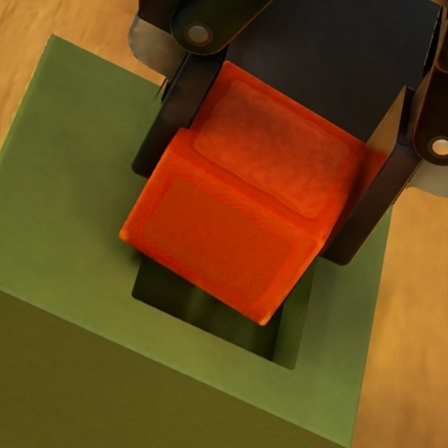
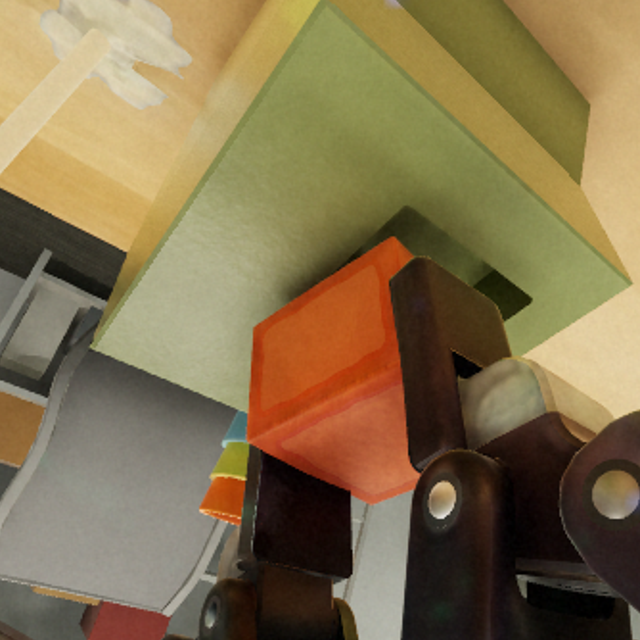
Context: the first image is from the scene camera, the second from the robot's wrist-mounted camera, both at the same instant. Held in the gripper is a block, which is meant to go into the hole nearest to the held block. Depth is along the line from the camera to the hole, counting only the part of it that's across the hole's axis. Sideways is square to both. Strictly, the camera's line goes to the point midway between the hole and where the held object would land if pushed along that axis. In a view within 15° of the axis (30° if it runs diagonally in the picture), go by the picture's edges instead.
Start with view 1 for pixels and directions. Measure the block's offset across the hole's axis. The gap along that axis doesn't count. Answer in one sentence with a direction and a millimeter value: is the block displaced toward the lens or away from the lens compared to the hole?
It is displaced 4 mm away from the lens.

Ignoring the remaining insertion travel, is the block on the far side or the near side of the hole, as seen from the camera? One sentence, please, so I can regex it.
It is on the far side.

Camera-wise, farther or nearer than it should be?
Farther

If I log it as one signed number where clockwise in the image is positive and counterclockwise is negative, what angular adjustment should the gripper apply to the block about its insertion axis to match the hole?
-10.3°

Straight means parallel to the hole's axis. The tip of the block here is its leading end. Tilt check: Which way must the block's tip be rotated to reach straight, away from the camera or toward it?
The tip must be rotated 3.0° toward the camera.

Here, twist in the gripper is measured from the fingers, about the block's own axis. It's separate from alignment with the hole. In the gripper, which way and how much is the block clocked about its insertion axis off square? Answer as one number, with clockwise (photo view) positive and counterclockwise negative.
10.7°

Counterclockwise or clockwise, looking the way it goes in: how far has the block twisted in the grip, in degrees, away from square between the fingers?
clockwise, 10.7 degrees

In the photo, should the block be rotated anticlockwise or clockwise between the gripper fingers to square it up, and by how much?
It should be rotated 10.7° anticlockwise between the fingers.

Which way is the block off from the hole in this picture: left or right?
left

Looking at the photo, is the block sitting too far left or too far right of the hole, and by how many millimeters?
Too far left, 6 mm
